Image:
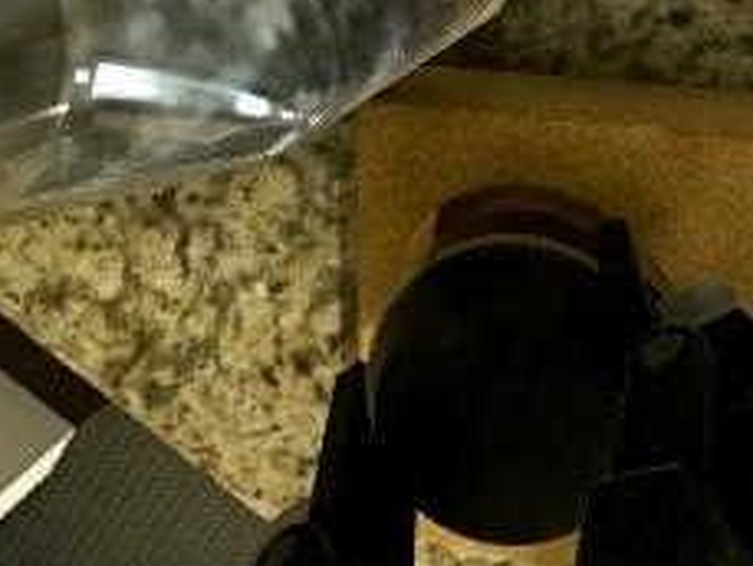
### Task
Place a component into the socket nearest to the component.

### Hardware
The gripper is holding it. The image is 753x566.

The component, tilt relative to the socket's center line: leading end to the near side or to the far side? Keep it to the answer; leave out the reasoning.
Far side
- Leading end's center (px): (518, 315)
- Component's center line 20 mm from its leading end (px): (513, 362)
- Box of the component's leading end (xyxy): [410, 209, 630, 416]
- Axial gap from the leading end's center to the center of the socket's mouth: 4.1 mm
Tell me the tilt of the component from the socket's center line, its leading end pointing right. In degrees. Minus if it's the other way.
-7
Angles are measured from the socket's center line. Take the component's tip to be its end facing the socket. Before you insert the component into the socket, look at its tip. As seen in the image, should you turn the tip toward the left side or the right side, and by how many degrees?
The right side, 7 degrees
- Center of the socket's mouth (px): (522, 304)
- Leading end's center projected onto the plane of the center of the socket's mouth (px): (522, 305)
